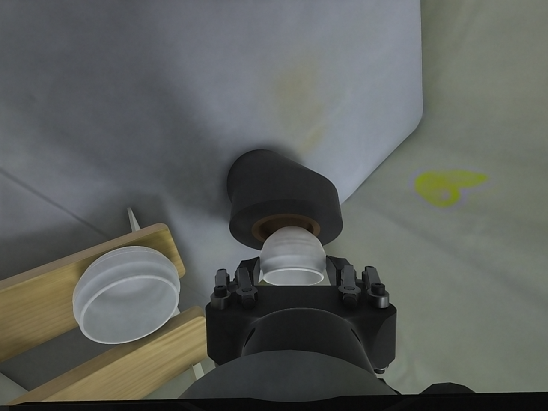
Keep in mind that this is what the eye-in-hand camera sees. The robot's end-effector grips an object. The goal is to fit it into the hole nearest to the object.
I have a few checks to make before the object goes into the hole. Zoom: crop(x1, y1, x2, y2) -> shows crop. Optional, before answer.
crop(200, 140, 340, 280)
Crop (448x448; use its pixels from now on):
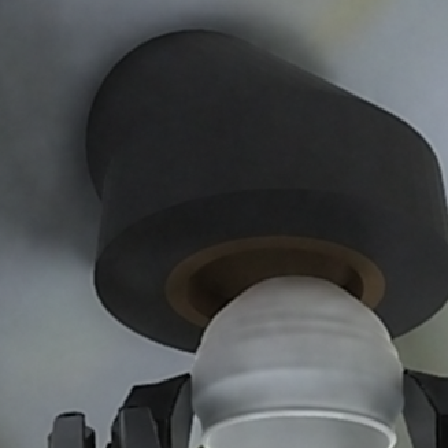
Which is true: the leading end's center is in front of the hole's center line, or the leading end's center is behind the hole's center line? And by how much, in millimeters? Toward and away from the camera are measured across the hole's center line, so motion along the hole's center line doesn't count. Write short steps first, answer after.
Leading end at (294, 298), hole at (274, 293)
Gap along the axis ≈ 4.0 mm
Pushed straight in, it lands at (293, 286)
Its miss has a component of 5.8 px toward the viewer
Scale that way ≈ 1.5 px/mm
Offset = 5.8 / 1.5 = 3.9 mm
Final answer: in front, 3.9 mm
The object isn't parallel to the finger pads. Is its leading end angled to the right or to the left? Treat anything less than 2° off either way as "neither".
neither
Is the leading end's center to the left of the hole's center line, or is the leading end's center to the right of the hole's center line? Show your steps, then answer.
Leading end at (294, 298), hole at (274, 293)
Gap along the axis ≈ 4.0 mm
Pushed straight in, it lands at (293, 286)
Its miss has a component of 19.3 px to the right
Scale that way ≈ 3.21 px/mm
Offset = 19.3 / 3.21 = 6.0 mm
Final answer: right
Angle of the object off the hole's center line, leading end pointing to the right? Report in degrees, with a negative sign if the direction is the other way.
1
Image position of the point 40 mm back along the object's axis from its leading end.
(297, 427)
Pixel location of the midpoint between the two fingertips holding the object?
(295, 378)
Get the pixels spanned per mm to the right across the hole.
3.2
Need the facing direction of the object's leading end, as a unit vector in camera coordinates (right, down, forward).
[0.02, -0.84, 0.54]
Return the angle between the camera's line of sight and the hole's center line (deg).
62°
